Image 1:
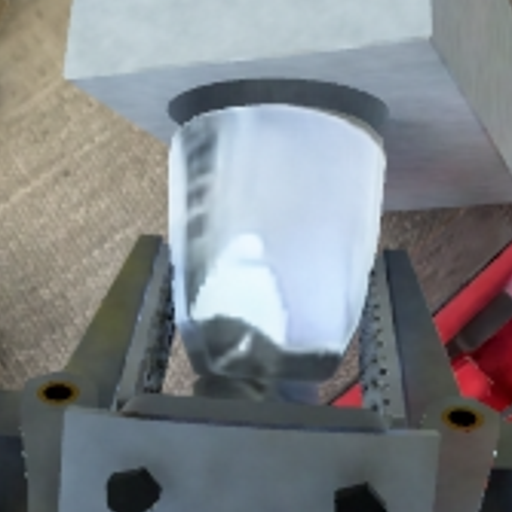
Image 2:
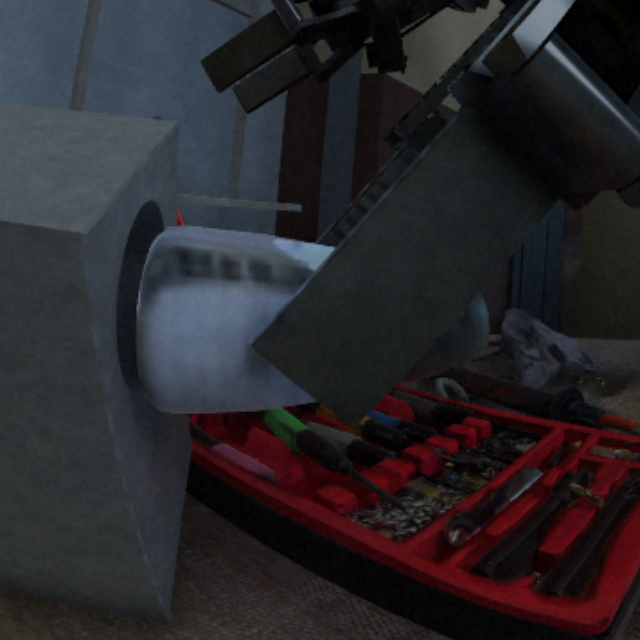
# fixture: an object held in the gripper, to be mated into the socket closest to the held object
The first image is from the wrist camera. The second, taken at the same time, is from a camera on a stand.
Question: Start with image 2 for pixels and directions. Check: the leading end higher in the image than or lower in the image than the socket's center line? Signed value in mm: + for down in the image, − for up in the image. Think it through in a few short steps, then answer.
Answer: Leading end at (157, 316), socket at (144, 295)
Gap along the axis ≈ 2.9 mm
Pushed straight in, it lands at (144, 314)
Its miss has a component of 19.5 px down in the image
Scale that way ≈ 4.57 px/mm
Offset = 19.5 / 4.57 = 4.3 mm
Answer: +4.3
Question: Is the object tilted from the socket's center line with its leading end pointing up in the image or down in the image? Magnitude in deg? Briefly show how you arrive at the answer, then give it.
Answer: Leading end at (157, 316)
50 mm back along its center line: (383, 329)
If it were straight, that would be at (383, 332)
The difference has a component of 3.0 px up in the image
At about 4.43 px/mm, that's 3.0 / 4.43 = 0.7 mm
Its back end leans asin(0.7 / 50) = 1° that way, so its leading end points down in the image
Answer: Down, 1°
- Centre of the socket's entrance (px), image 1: (277, 114)
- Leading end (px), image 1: (277, 135)
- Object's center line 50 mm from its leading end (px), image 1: (266, 381)
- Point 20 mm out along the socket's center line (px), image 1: (272, 211)
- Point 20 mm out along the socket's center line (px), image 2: (234, 304)
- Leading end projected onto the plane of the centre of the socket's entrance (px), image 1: (277, 121)
